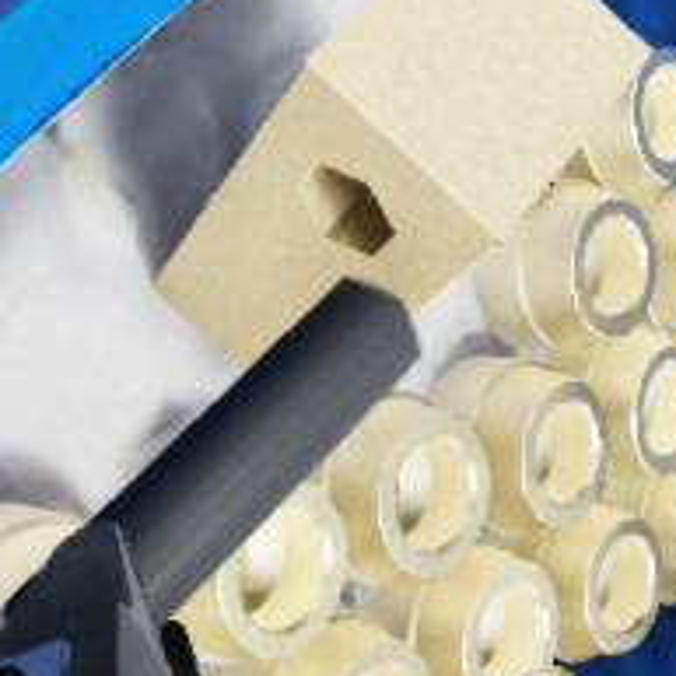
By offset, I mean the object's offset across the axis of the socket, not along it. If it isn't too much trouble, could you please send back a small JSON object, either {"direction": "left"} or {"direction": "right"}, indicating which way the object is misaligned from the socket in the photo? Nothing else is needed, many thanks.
{"direction": "right"}

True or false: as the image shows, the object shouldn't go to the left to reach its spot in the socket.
False

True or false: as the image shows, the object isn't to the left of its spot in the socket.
True

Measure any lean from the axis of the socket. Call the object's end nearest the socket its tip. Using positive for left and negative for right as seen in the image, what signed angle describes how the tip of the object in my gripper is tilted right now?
-3.6°

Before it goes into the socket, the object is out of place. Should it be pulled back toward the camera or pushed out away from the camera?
Pushed out

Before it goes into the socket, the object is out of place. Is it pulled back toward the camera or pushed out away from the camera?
Pulled back

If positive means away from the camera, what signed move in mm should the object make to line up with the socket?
+9 mm
